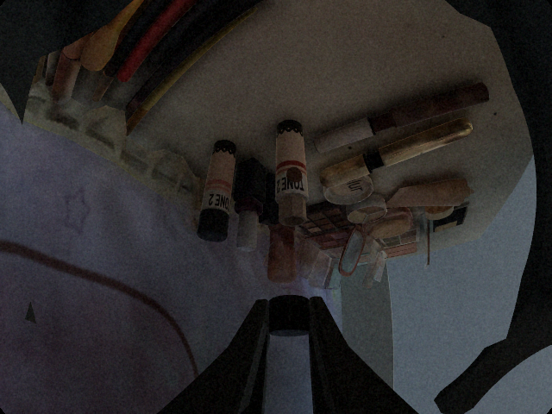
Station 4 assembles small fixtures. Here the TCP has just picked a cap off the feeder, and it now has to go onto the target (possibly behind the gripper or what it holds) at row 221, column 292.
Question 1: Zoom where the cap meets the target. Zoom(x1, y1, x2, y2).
zoom(170, 160, 350, 340)
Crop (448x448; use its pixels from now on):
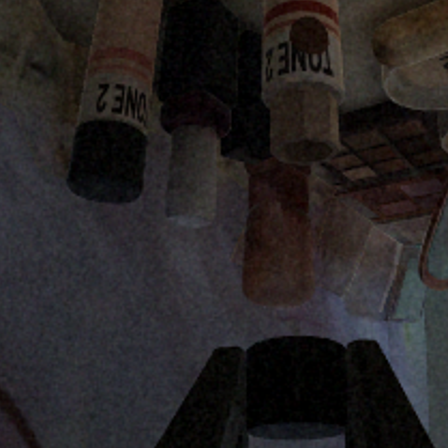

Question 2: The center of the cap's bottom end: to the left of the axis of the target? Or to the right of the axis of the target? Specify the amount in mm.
Left, 2.4 mm

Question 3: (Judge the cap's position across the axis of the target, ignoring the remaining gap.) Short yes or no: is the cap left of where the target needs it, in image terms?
Yes
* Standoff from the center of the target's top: 43.1 mm
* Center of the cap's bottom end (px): (296, 351)
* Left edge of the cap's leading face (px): (244, 351)
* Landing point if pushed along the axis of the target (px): (293, 147)
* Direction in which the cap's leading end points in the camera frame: [0.01, -0.75, 0.66]

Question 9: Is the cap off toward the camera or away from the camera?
toward the camera
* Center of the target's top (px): (305, 151)

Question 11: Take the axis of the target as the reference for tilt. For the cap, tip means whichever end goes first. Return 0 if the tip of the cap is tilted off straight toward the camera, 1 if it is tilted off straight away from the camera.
1

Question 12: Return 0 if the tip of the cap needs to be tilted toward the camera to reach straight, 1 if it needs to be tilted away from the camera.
0
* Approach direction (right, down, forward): [0.01, -0.89, 0.46]
